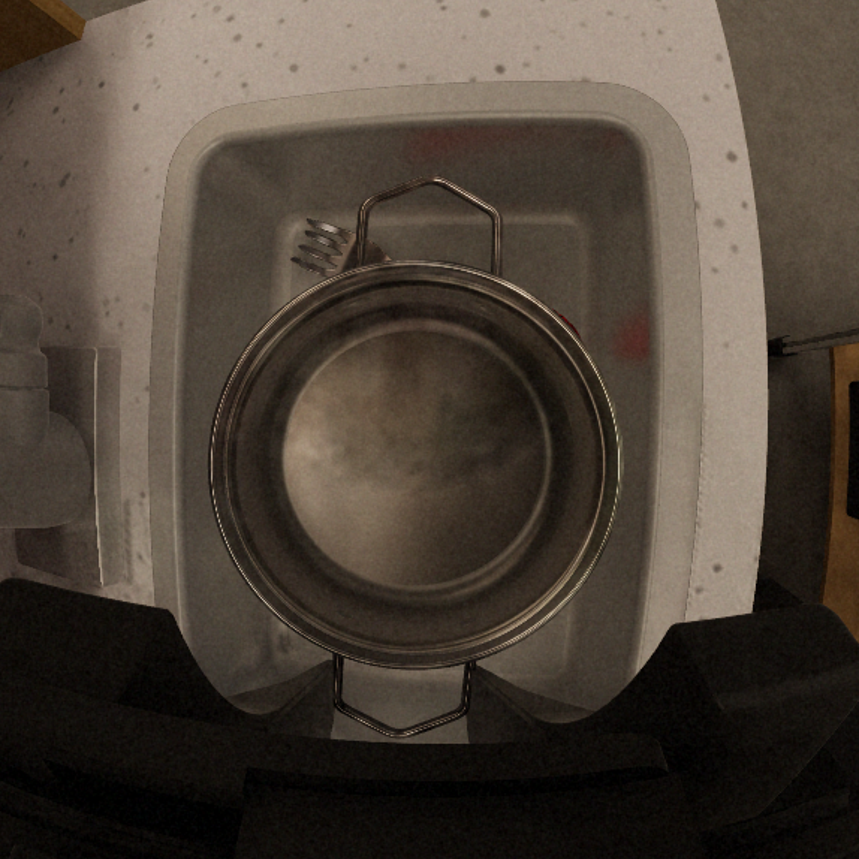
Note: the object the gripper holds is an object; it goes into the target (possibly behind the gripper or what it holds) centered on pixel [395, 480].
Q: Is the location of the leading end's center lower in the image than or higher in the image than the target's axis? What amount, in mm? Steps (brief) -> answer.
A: Leading end at [415, 460], target at [395, 480]
Gap along the axis ≈ 13.2 mm
Pushed straight in, it lands at [422, 455]
Its miss has a component of 25.4 px toward the top of the picture
Scale that way ≈ 3.22 px/mm
Offset = 25.4 / 3.22 = 7.9 mm
Final answer: 7.9 mm higher
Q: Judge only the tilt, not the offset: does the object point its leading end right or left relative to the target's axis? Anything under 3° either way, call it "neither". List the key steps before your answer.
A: Leading end at [415, 460]
30 mm back along its center line: [416, 472]
If it were straight, that would be at [393, 475]
The difference has a component of 23.0 px right
At about 4.27 px/mm, that's 23.0 / 4.27 = 5.4 mm
Its back end leans asin(5.4 / 30) = 10° that way, so its leading end points left
Final answer: Left
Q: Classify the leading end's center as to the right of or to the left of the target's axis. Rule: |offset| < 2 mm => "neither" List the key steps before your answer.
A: Leading end at [415, 460], target at [395, 480]
Gap along the axis ≈ 13.2 mm
Pushed straight in, it lands at [422, 455]
Its miss has a component of 26.5 px right
Scale that way ≈ 3.22 px/mm
Offset = 26.5 / 3.22 = 8.2 mm
Final answer: Right
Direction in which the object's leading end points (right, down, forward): [0.01, 0.09, 1.00]
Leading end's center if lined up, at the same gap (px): [386, 487]
